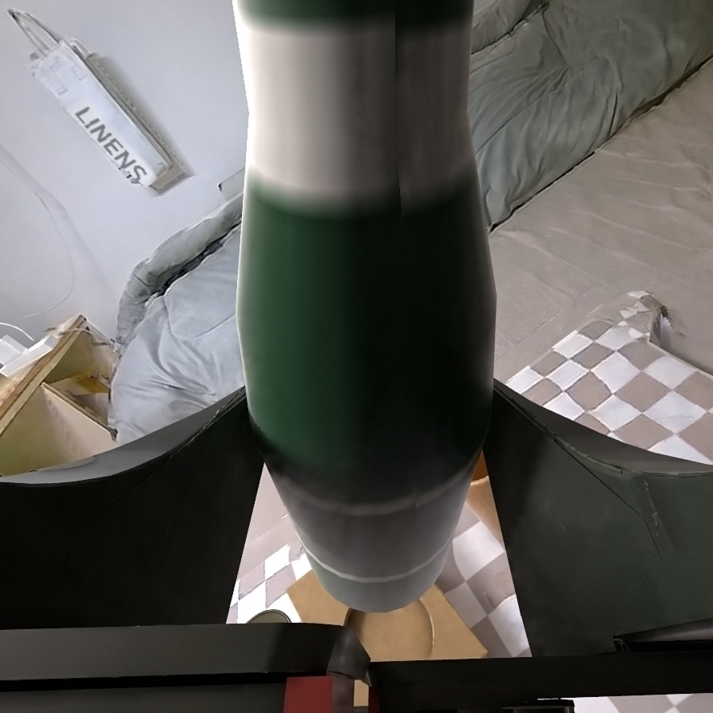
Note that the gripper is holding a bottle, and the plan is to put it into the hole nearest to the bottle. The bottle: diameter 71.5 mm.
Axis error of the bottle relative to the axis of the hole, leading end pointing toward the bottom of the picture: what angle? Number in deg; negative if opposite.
-3
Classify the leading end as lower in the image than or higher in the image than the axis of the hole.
Higher
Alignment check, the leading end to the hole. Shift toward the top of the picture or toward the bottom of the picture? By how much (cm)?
Down, 0.44 cm
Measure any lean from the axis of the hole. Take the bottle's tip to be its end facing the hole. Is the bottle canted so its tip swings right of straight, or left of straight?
Left
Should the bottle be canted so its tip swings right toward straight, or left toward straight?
Right
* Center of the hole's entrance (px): [388, 630]
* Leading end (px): [378, 528]
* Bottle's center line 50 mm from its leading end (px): [376, 484]
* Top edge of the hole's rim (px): [389, 579]
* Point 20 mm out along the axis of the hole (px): [387, 624]
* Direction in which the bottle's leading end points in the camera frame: [-0.02, 0.70, 0.71]
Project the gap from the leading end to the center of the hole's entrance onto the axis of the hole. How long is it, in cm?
Can't tell exactly from nearly end-on: roughly 15.30 to 19.40 cm. A look from the side would settle it.
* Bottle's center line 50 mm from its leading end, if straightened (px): [373, 478]
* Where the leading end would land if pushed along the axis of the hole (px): [388, 623]
